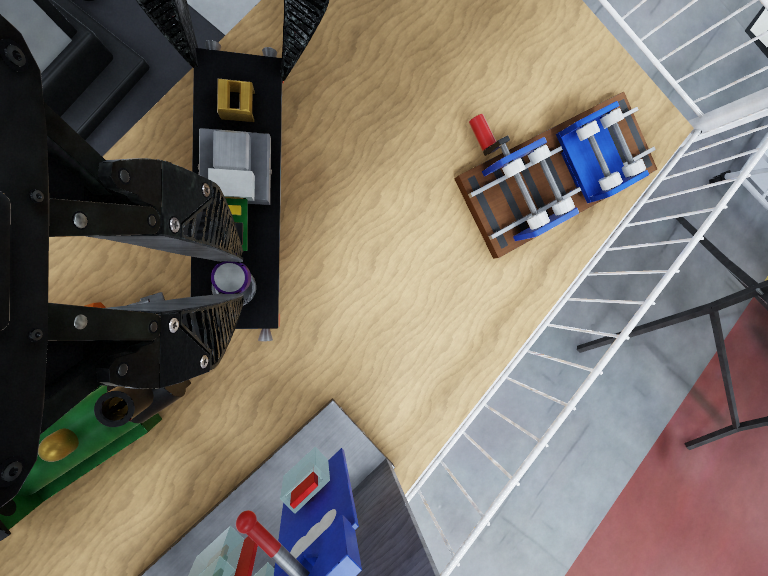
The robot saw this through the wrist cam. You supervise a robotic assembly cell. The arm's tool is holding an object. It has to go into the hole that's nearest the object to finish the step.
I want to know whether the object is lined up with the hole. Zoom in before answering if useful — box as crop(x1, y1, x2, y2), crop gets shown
crop(190, 220, 300, 330)
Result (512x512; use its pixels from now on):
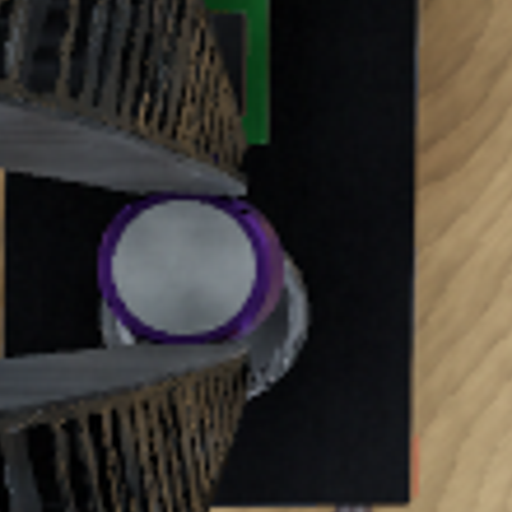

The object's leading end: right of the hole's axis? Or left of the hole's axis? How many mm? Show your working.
Leading end at (202, 268), hole at (201, 312)
Gap along the axis ≈ 11.3 mm
Pushed straight in, it lands at (221, 270)
Its miss has a component of 20.1 px right
Scale that way ≈ 8.78 px/mm
Offset = 20.1 / 8.78 = 2.3 mm
So: Right, 2.3 mm

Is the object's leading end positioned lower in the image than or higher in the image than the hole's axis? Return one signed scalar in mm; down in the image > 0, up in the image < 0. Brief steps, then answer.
Leading end at (202, 268), hole at (201, 312)
Gap along the axis ≈ 11.3 mm
Pushed straight in, it lands at (221, 270)
Its miss has a component of 42.6 px up in the image
Scale that way ≈ 8.34 px/mm
Offset = 42.6 / 8.34 = 5.1 mm
So: -5.1

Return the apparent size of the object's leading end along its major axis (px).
167 px

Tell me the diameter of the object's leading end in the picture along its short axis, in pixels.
157 px

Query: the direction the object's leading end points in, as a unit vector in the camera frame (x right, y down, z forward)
[-0.18, -0.01, 0.98]
